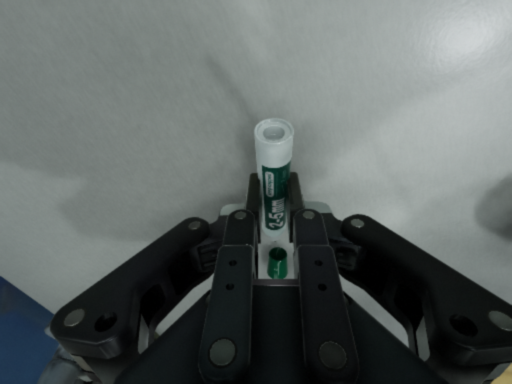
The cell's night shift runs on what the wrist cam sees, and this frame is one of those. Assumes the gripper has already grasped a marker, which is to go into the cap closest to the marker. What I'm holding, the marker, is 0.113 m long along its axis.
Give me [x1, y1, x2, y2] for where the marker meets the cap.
[230, 200, 330, 300]
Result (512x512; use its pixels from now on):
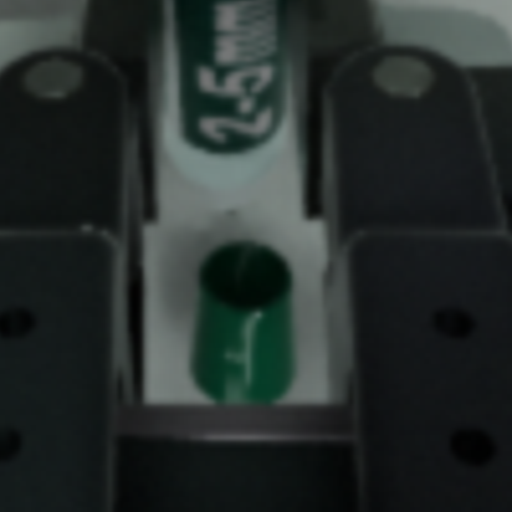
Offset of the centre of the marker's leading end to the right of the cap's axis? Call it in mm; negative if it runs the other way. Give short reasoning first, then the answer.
Leading end at (230, 202), cap at (245, 276)
Gap along the axis ≈ 17.1 mm
Pushed straight in, it lands at (229, 276)
Its miss has a component of 16.6 px to the left
Scale that way ≈ 6.09 px/mm
Offset = 16.6 / 6.09 = 2.7 mm
Answer: -2.7
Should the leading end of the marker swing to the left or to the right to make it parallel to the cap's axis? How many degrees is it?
0°
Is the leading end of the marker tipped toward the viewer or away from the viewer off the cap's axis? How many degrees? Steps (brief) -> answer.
If it were straight, the marker would be seen about 44° from end-on
It's seen about 26° from end-on
Its tail end leans 44 - 26 = 18° toward the viewer, so its leading end points away from the viewer
Answer: Away, 18°
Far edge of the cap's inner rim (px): (246, 245)
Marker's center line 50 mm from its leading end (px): (231, 28)
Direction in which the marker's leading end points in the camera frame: [0.06, 0.59, 0.81]
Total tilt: 18°
